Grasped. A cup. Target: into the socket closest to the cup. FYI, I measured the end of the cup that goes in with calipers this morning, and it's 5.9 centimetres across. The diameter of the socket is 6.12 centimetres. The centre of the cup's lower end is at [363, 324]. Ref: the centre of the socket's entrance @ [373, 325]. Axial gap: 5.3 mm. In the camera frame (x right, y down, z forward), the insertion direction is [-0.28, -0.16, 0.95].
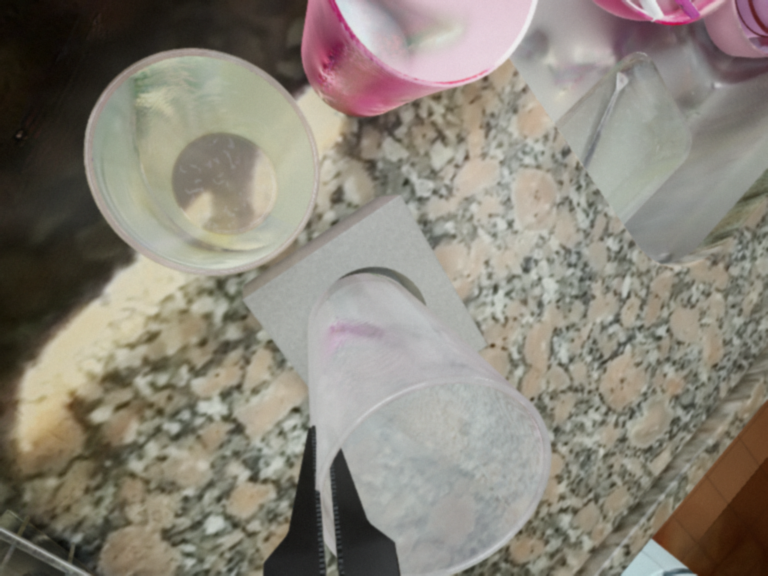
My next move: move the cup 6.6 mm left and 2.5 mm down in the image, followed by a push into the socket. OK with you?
Not yet. That move goes the wrong way. Tilt the cup's back end 3° right and 9° up in the image, pivoting on its leading end. Move the cup 6.6 mm right and 2.5 mm down in the image. Then slide it straight in.
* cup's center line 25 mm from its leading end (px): [373, 346]
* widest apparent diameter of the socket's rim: 119 px
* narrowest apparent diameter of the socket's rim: 111 px
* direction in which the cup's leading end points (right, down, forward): [-0.23, -0.31, 0.92]
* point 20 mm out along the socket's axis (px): [384, 336]
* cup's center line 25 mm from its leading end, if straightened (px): [376, 337]
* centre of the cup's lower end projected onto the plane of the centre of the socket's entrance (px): [360, 322]
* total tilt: 9°
